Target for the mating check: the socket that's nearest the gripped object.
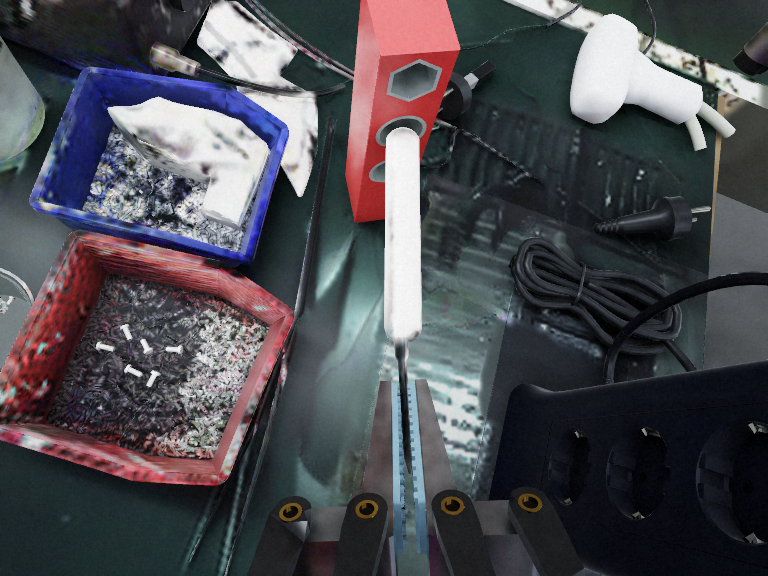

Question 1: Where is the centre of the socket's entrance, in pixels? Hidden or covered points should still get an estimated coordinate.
[400, 132]
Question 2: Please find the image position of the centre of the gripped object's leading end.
[402, 135]
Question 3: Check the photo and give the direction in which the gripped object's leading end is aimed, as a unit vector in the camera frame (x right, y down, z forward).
[0.00, -0.94, 0.34]
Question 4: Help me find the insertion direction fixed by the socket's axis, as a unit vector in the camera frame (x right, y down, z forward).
[-0.20, -0.94, 0.28]
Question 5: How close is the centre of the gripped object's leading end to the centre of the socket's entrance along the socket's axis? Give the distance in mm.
2.7 mm
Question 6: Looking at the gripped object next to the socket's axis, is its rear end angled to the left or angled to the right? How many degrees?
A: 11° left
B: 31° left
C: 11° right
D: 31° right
A
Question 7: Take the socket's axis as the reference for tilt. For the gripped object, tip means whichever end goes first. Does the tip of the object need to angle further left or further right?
Further left
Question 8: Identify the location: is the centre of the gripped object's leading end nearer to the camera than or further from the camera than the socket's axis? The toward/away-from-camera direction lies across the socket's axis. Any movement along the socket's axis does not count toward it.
nearer
